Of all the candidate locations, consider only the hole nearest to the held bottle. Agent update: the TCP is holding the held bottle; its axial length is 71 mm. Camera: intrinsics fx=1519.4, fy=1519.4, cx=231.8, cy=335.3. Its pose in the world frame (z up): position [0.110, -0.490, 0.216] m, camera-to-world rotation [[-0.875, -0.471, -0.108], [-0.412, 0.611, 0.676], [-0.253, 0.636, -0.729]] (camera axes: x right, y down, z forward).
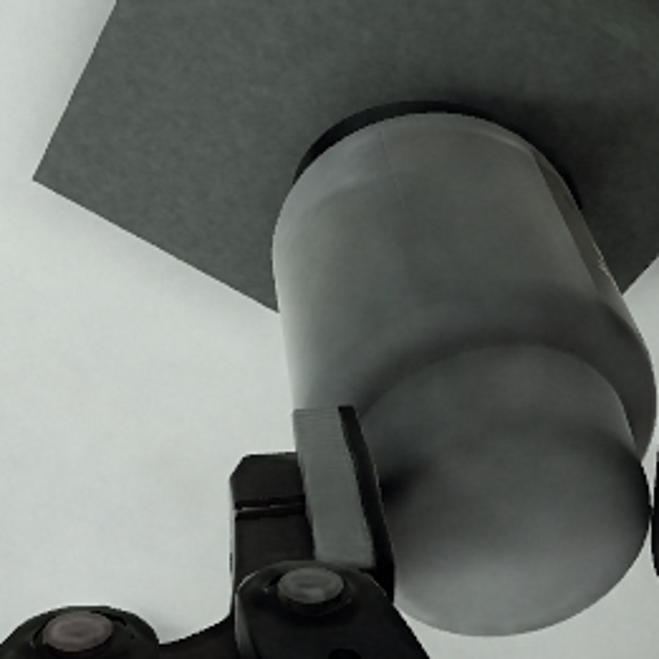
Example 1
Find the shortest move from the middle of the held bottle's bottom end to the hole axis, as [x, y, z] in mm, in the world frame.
[-2.0, 2.8, 0.0]
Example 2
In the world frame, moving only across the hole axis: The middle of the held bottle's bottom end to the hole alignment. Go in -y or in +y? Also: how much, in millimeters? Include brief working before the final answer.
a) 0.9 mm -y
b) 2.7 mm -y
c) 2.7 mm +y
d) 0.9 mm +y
Move right ≈ 1.0 mm, along [-0.95, -0.31, 0.00]
Move away from the camera ≈ 3.2 mm, along [-0.31, 0.95, 0.00]
y: 1.0 × -0.31 + 3.2 × 0.95 = 2.7 mm
So: c
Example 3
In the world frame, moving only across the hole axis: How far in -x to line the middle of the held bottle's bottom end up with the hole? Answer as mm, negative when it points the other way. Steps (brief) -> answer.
Move right ≈ 1.0 mm, along [-0.95, -0.31, 0.00]
Move away from the camera ≈ 3.2 mm, along [-0.31, 0.95, 0.00]
x: 1.0 × -0.95 + 3.2 × -0.31 = -1.9 mm
So: 1.9
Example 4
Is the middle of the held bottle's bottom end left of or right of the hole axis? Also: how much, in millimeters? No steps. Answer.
1.0 mm left
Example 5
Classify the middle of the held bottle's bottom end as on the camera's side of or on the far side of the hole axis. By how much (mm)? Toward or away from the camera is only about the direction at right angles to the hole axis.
3.2 mm to the camera's side
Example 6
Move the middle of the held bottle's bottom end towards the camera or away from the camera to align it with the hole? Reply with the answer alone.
away
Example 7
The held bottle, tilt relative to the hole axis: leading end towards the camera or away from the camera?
away
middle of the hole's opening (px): (433, 218)
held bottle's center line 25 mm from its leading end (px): (446, 321)
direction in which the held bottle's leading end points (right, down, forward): [-0.03, -0.49, 0.87]
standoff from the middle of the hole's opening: 10.3 mm
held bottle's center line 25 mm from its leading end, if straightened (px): (390, 349)
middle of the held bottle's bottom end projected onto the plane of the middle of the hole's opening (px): (431, 200)
